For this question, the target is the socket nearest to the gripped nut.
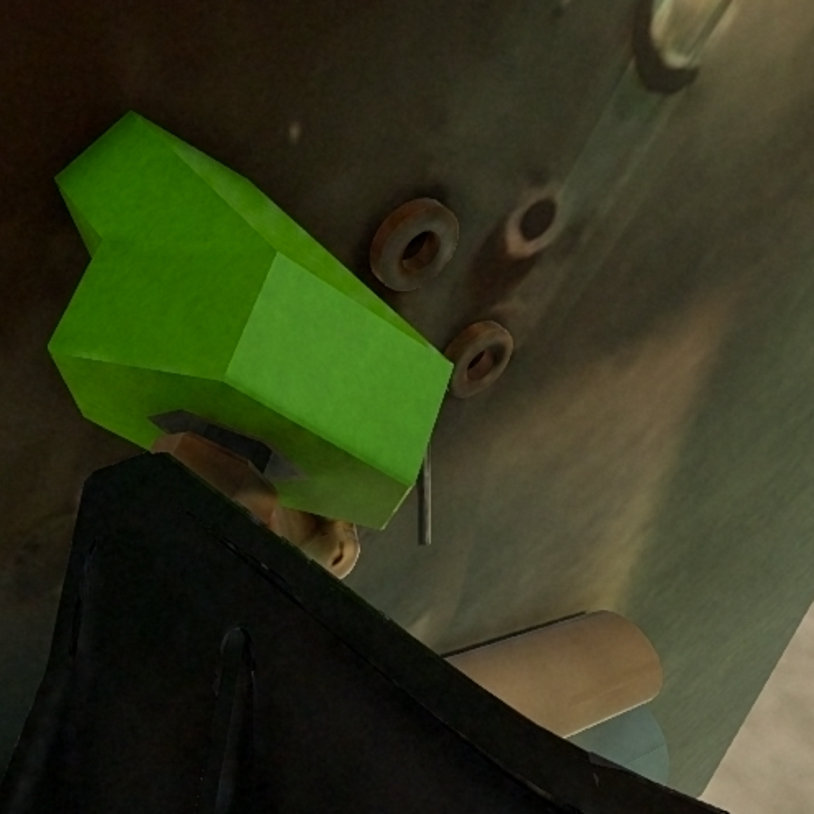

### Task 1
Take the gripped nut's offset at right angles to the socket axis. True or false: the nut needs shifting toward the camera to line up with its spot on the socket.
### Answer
False
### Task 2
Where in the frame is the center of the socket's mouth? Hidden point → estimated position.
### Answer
[227, 448]
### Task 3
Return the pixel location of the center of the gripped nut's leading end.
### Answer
[221, 460]
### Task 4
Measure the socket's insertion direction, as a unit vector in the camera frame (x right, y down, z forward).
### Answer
[0.35, -0.86, 0.37]
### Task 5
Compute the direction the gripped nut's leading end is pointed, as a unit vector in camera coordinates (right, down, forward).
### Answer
[0.43, -0.82, 0.38]
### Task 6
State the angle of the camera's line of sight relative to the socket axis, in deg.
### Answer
76
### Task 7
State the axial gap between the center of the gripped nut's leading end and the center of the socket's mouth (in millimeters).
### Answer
2.5
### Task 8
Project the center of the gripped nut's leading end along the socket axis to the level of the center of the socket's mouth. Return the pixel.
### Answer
[227, 444]
